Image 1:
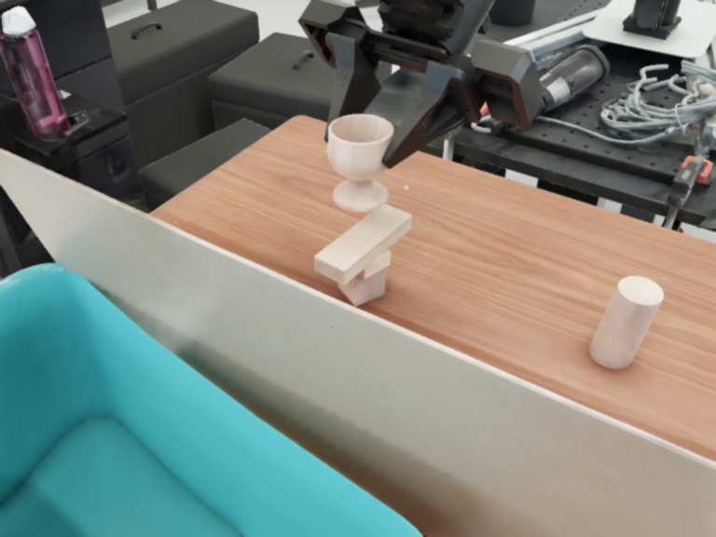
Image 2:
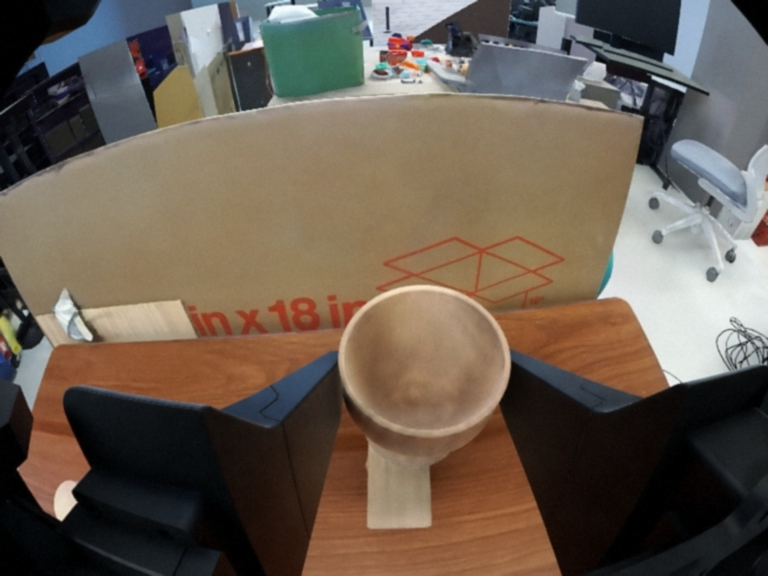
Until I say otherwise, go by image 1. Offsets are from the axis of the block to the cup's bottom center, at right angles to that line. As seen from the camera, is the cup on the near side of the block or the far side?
far

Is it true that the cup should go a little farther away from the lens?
No

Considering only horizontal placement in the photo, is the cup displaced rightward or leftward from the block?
It's displaced leftward.

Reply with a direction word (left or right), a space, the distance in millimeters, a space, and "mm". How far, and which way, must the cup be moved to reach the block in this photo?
right 3.9 mm
